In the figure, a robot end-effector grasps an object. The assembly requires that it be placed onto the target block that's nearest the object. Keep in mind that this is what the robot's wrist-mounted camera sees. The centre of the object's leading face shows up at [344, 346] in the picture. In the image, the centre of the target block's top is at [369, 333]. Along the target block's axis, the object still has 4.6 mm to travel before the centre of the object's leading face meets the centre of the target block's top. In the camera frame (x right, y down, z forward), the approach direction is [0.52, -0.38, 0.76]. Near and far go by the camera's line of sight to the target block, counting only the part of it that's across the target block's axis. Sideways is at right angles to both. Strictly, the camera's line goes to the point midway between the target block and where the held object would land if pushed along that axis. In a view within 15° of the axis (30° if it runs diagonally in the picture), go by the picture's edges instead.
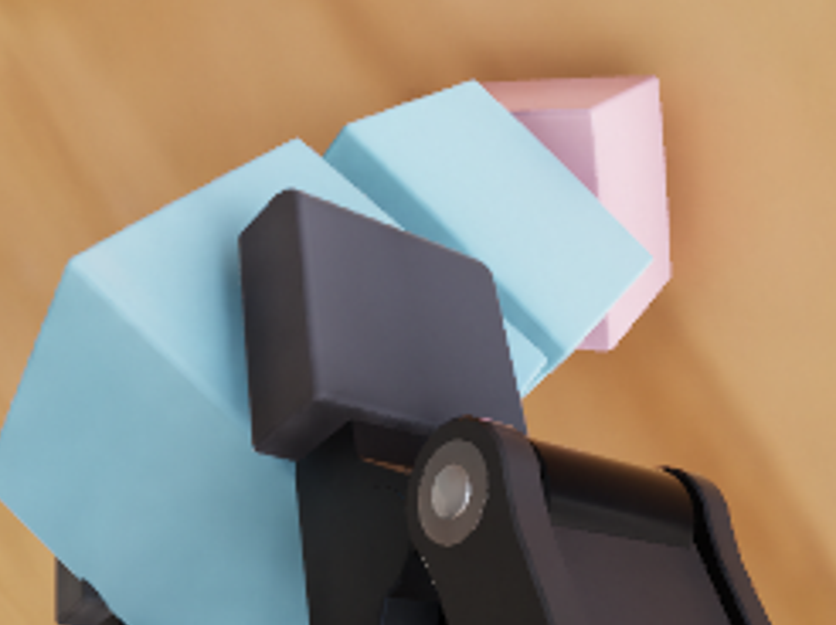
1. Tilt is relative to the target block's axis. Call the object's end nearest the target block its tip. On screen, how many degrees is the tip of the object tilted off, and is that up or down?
4°, up

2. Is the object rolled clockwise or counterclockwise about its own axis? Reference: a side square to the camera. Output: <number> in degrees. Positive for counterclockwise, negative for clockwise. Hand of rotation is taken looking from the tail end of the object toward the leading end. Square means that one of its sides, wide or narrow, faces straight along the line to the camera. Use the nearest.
9

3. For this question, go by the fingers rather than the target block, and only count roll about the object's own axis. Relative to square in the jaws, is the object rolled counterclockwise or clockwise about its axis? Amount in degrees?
8° counterclockwise
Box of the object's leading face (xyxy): [178, 133, 551, 527]
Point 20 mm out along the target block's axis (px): [252, 415]
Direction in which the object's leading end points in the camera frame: [0.50, -0.45, 0.74]
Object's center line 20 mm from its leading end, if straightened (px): [218, 434]
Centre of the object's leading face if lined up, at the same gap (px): [346, 349]
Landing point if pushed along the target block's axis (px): [368, 329]
